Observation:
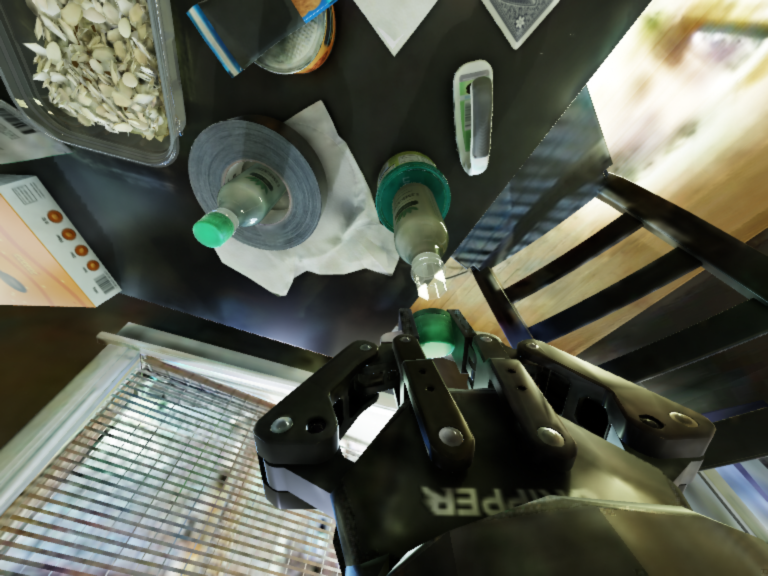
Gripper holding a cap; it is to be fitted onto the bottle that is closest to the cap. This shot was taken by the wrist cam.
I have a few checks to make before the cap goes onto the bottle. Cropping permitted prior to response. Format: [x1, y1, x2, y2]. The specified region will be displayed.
[370, 230, 510, 370]
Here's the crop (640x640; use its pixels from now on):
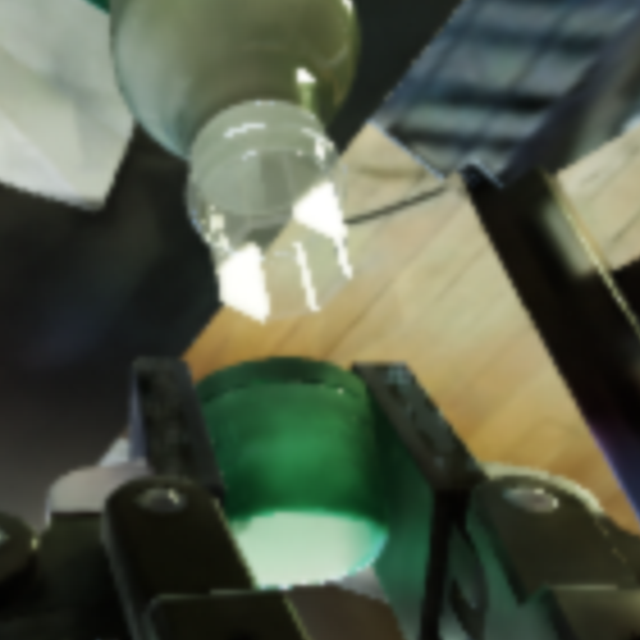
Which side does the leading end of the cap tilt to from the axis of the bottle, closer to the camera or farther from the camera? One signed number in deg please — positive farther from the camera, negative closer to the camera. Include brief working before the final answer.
If it were straight, the cap would be seen about 46° from end-on
It's seen about 61° from end-on
Its tail end leans 61 - 46 = 15° farther from the camera, so its leading end points closer to the camera
Final answer: -15
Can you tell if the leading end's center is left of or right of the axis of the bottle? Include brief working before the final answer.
Leading end at (272, 405), bottle at (283, 269)
Gap along the axis ≈ 25.2 mm
Pushed straight on, it lands at (250, 286)
Its miss has a component of 35.1 px left
Scale that way ≈ 6.76 px/mm
Offset = 35.1 / 6.76 = 5.2 mm
Final answer: Left
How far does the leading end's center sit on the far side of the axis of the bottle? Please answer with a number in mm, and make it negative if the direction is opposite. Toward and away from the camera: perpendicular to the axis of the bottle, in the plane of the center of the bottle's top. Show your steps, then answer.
Leading end at (272, 405), bottle at (283, 269)
Gap along the axis ≈ 25.2 mm
Pushed straight on, it lands at (250, 286)
Its miss has a component of 11.1 px farther from the camera
Scale that way ≈ 5.12 px/mm
Offset = 11.1 / 5.12 = 2.2 mm
Final answer: +2.2
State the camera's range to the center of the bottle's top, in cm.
18.4 cm
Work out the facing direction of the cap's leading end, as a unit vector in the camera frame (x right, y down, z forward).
[0.00, -0.80, 0.60]
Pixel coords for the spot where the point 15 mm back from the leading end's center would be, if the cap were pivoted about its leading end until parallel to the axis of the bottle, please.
(288, 491)
